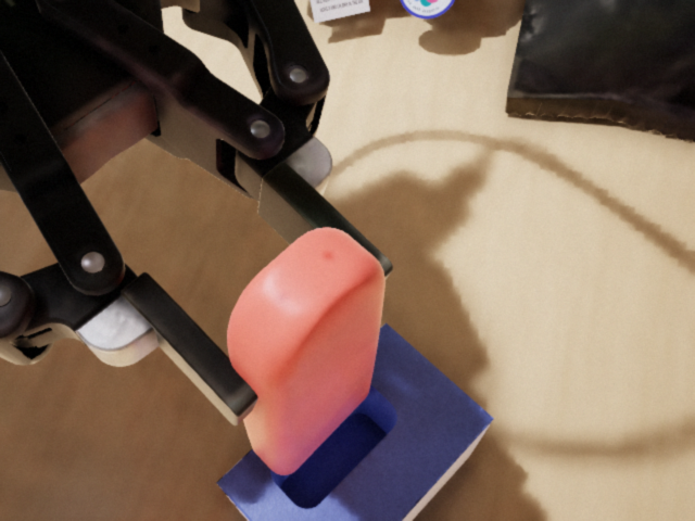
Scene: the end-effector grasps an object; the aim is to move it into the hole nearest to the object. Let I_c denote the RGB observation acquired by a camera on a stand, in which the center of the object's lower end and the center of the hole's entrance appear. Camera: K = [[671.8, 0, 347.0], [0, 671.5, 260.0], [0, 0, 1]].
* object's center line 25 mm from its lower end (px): [311, 394]
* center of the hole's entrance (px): [335, 442]
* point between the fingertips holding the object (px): [316, 348]
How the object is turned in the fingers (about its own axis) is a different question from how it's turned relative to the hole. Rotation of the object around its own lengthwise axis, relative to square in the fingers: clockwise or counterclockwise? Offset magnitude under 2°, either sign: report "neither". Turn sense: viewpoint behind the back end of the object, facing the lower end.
neither
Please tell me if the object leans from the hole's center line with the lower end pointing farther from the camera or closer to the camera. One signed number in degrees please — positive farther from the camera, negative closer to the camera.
3.9
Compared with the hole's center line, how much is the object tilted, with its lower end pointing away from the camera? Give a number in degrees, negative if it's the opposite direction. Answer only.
3.9
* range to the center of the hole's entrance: 23.0 cm
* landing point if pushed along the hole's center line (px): [312, 417]
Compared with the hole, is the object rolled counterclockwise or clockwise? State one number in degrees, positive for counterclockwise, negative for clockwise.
1.4
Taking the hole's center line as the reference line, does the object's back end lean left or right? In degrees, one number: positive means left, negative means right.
-1.9
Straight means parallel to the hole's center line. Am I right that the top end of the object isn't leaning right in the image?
No
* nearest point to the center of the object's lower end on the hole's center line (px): [334, 439]
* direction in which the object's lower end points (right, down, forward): [-0.04, 0.44, 0.90]
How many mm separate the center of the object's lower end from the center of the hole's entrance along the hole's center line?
Hard to tell from nearly end-on: roughly 0 to 9 mm. A look from the side would help.
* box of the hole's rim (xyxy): [271, 381, 396, 508]
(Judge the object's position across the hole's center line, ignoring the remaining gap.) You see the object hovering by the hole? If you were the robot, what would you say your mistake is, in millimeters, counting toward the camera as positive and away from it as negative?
-9.4 mm
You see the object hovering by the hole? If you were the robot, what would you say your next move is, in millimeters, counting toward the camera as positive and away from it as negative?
+9.4 mm
